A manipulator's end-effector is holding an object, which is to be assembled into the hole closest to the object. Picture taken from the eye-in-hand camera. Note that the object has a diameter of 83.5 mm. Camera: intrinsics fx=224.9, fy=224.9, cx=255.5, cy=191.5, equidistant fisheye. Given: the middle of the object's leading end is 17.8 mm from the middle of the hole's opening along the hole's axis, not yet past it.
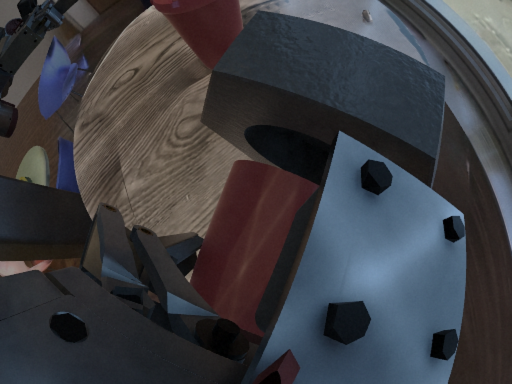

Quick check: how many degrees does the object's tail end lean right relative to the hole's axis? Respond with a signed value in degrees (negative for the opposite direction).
1
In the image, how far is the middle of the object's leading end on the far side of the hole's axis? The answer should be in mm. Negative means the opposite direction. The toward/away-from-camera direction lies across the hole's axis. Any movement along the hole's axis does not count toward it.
7
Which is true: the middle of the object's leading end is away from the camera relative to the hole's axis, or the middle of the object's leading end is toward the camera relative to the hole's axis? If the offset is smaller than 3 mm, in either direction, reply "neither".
away
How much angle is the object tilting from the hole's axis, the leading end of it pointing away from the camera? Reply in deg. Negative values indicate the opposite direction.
3
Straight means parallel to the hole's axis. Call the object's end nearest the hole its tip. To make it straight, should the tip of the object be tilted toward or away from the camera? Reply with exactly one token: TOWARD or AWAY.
TOWARD
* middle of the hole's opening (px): (309, 166)
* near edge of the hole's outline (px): (321, 140)
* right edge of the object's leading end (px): (356, 222)
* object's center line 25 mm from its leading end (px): (278, 232)
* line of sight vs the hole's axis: 74°
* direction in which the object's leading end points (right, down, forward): [0.43, -0.89, 0.13]
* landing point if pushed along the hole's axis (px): (307, 168)
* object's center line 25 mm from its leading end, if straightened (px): (277, 232)
